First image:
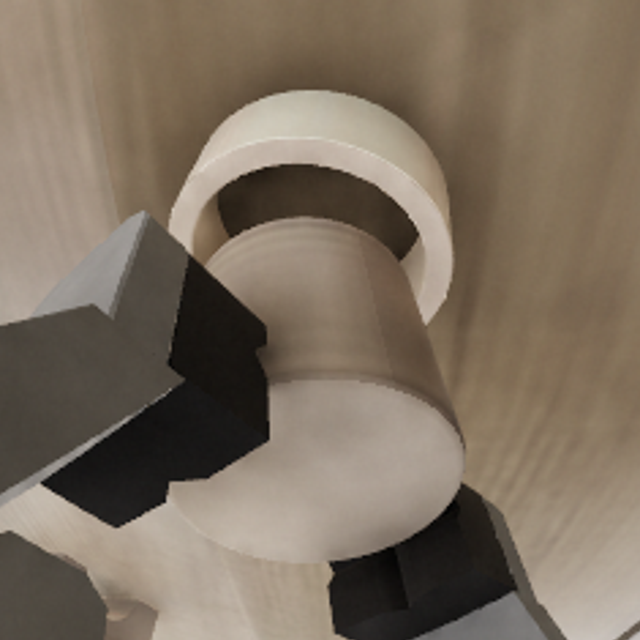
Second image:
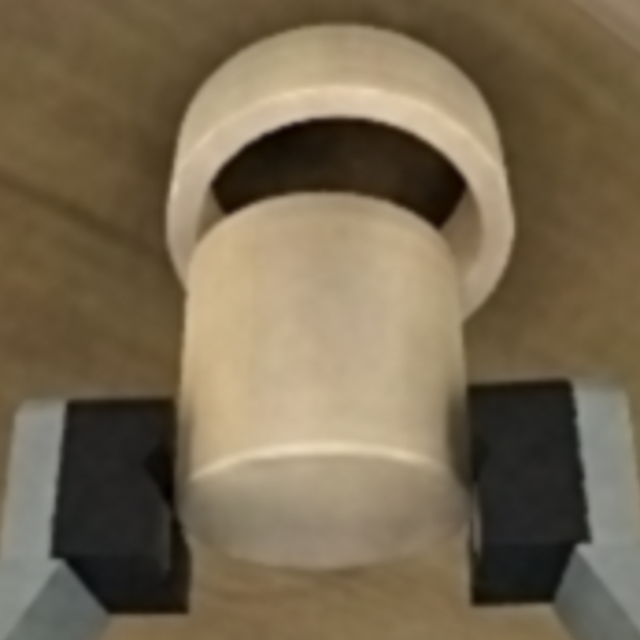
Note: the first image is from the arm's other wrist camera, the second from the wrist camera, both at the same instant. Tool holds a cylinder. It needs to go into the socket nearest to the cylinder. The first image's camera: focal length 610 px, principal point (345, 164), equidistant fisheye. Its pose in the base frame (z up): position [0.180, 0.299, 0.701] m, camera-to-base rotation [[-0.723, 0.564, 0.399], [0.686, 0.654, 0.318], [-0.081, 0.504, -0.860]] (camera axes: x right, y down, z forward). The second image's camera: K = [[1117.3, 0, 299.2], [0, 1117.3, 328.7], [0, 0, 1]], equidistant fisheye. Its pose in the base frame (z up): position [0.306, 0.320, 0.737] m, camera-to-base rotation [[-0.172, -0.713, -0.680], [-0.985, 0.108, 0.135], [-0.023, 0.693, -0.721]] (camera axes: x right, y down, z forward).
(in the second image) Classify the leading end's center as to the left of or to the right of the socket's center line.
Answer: Left
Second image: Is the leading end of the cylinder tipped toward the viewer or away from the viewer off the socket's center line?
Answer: Toward
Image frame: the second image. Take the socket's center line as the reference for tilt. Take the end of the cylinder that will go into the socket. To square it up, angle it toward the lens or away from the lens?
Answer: Away from the lens
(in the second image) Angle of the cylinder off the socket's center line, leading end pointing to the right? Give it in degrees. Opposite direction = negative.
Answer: -1
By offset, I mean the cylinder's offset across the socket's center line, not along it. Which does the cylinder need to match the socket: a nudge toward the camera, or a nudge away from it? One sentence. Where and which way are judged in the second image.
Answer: It needs a nudge away from the camera.
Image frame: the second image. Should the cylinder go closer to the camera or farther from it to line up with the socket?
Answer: Farther
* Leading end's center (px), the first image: (302, 313)
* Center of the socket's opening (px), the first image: (306, 266)
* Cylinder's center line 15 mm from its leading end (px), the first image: (308, 391)
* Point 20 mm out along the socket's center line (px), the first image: (283, 378)
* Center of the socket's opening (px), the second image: (339, 238)
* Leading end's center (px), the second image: (322, 273)
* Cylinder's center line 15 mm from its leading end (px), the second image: (323, 392)
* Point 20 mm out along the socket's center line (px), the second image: (339, 362)
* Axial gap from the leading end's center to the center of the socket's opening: 7.2 mm
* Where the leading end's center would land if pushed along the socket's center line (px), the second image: (322, 232)
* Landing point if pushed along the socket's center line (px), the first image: (309, 278)
